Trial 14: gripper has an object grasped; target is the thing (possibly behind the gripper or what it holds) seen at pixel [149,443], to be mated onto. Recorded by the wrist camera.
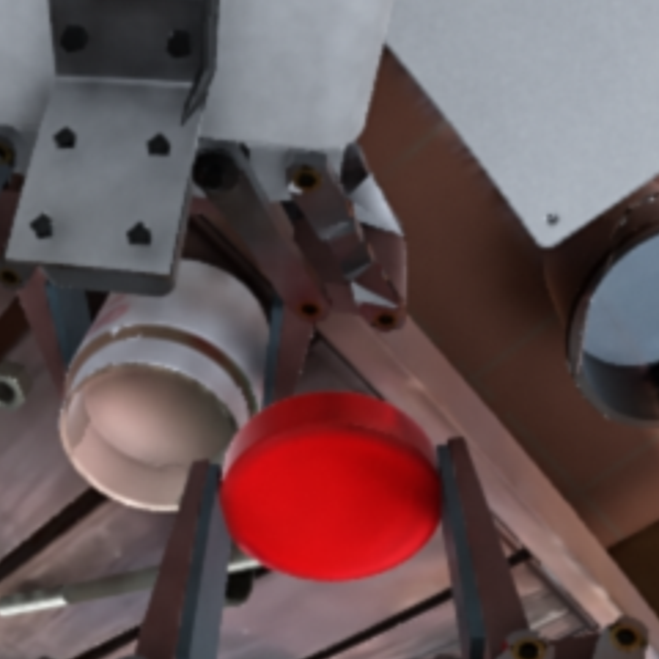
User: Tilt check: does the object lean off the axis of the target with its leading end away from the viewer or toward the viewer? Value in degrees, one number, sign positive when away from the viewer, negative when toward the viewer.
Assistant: -1
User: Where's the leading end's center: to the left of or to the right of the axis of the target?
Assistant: Right
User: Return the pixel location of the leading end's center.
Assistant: (331, 477)
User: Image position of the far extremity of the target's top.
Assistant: (146, 510)
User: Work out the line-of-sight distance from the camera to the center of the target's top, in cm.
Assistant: 19.4 cm
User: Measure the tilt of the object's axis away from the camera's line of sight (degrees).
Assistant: 43
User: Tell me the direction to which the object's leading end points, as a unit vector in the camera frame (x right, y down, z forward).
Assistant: [0.00, -0.61, 0.79]
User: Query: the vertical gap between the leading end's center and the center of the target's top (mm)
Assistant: 6
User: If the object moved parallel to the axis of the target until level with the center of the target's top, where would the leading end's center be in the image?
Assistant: (331, 461)
